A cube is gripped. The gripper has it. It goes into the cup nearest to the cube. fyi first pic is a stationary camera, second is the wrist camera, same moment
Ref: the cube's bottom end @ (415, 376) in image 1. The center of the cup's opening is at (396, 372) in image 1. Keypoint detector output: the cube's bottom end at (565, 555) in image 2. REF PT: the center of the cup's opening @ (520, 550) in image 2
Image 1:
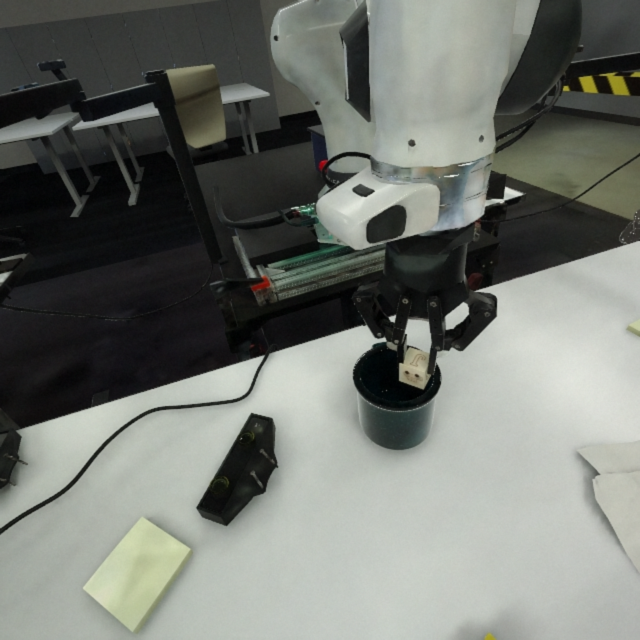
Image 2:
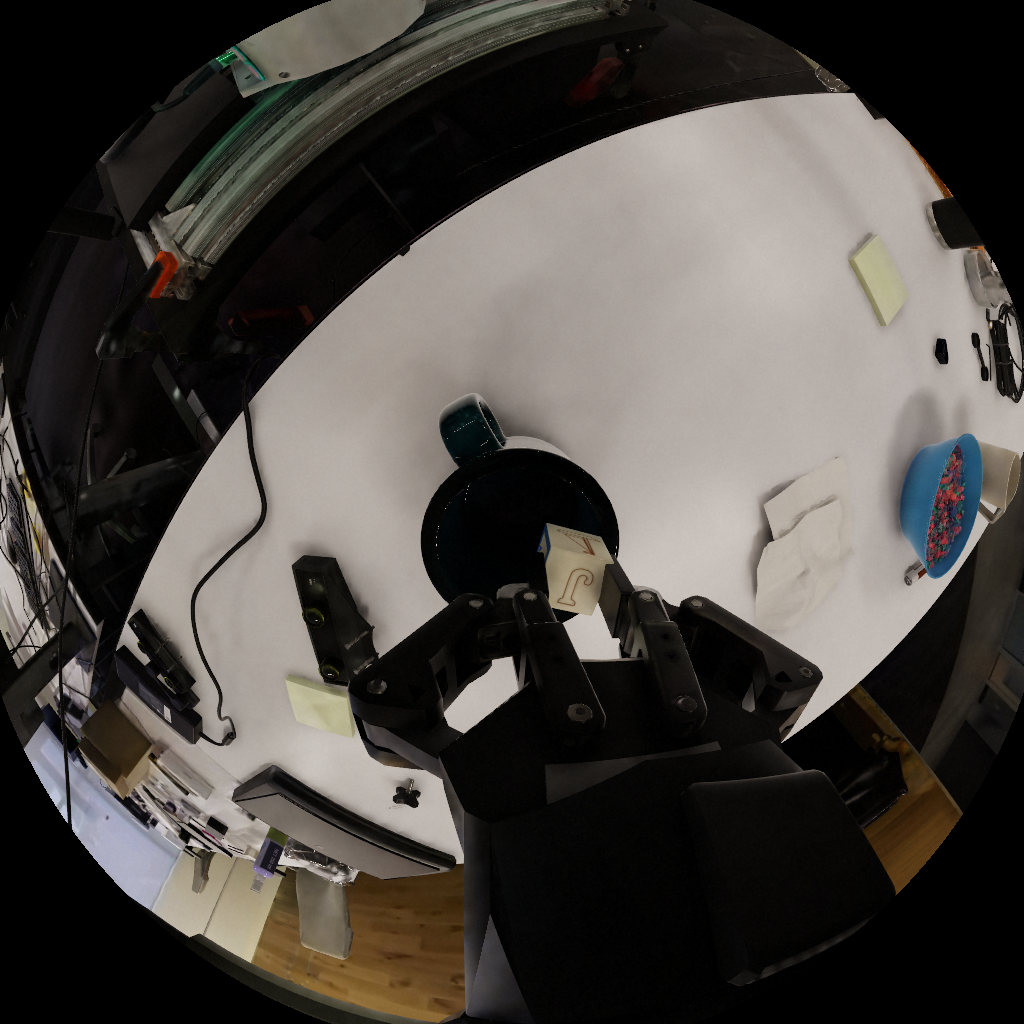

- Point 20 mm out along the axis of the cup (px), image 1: (396, 360)
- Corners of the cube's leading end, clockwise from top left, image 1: (408, 364), (432, 372), (423, 390), (398, 380)
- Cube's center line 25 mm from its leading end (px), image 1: (416, 361)
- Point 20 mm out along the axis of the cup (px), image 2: (520, 568)
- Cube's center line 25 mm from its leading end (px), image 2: (571, 578)
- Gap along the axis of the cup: 1 mm
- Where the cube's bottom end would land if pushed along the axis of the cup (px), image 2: (565, 554)
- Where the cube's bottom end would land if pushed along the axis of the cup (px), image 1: (415, 377)
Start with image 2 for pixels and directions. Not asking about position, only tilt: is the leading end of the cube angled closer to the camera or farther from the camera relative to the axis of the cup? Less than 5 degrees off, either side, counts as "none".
none
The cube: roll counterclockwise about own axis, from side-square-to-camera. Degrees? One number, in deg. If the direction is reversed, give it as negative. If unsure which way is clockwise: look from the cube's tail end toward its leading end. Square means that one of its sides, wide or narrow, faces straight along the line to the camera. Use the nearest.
-31.5
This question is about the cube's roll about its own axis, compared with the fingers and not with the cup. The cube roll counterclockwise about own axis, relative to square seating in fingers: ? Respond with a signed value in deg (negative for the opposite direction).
-12.5
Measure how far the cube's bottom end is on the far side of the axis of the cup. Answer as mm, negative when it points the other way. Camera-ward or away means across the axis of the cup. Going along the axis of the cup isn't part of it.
6
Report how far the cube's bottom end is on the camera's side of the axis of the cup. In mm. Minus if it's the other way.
-6
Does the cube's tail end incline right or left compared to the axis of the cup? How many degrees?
Left, 0.5 degrees
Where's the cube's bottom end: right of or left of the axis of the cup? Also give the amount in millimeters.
Right, 22 mm
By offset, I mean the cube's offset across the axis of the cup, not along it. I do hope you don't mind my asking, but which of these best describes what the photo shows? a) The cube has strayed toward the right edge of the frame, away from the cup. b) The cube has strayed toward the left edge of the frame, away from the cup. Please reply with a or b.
a
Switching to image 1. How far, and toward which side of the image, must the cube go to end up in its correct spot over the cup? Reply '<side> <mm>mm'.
left 23mm
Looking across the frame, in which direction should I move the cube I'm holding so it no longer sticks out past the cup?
To the left.
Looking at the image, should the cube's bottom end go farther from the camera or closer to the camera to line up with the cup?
Farther
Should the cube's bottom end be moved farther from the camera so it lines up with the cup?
Yes
